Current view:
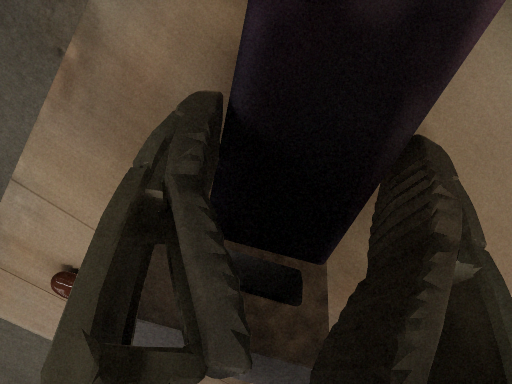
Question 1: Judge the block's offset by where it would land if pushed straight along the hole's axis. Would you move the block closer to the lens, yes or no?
Yes
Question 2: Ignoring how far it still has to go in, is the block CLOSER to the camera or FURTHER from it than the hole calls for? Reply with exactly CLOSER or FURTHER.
FURTHER
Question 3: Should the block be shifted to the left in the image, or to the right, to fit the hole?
It should be shifted to the left.
